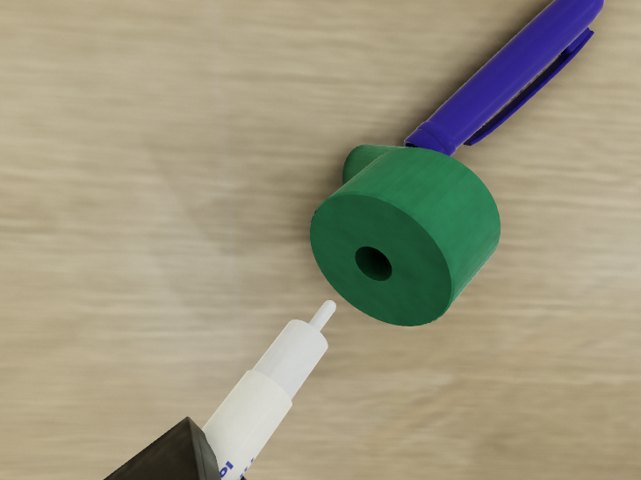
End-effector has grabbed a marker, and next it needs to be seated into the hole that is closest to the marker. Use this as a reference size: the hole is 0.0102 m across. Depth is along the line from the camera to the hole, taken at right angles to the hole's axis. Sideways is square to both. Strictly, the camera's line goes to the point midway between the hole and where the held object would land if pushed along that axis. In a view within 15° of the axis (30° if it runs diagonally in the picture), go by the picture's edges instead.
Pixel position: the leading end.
[332, 302]
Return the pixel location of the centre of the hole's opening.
[373, 263]
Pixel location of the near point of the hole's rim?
[383, 253]
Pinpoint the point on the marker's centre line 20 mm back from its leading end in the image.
[282, 369]
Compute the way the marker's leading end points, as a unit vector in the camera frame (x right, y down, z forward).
[0.61, -0.66, 0.43]
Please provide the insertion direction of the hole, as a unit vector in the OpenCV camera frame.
[0.70, -0.57, 0.43]
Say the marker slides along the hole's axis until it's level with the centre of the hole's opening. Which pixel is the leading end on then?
[380, 255]
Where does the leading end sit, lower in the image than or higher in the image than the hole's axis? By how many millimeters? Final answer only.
0 mm
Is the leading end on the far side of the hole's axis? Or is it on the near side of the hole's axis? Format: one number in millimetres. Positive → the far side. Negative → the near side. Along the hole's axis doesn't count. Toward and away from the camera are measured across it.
-4
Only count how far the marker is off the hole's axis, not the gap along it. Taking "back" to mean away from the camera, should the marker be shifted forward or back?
back
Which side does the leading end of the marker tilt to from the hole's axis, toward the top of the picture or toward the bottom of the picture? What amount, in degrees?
8° up
